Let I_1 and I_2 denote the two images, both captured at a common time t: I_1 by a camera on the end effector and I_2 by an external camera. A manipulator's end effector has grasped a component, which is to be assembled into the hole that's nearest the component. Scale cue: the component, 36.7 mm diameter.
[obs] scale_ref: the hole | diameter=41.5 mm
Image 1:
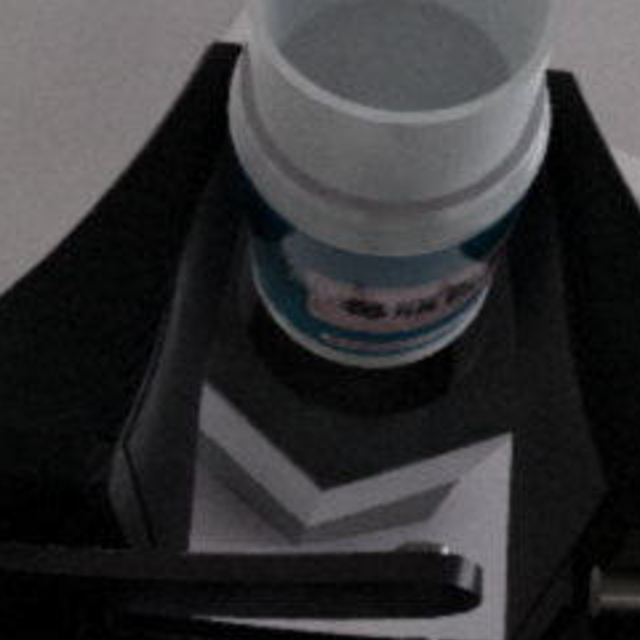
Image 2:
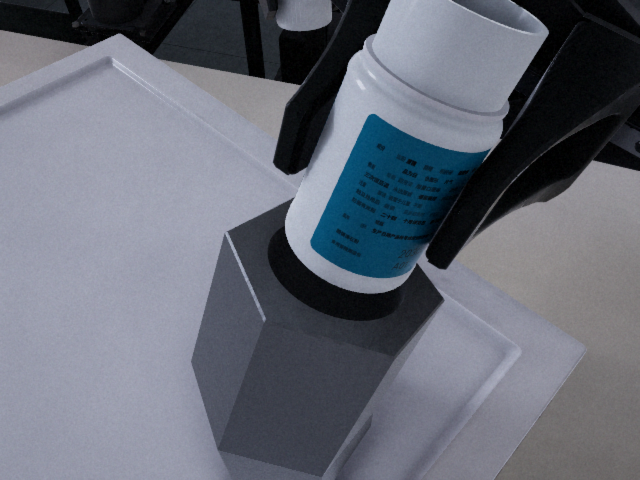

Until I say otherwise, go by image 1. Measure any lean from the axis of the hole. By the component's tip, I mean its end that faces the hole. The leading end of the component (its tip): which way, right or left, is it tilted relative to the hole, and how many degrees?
Right, 3°
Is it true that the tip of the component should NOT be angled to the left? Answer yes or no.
no
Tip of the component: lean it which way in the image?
Left
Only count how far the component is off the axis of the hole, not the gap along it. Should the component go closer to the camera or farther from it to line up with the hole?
Closer
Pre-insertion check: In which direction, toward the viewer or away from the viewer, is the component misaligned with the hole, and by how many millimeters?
Away from the viewer, 2.3 mm
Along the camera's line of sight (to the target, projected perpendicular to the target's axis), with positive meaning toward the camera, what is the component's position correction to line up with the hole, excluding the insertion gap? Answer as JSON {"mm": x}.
{"mm": 2.3}
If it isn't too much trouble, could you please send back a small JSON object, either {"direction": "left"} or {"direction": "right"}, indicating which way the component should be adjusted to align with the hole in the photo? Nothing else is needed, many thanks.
{"direction": "right"}
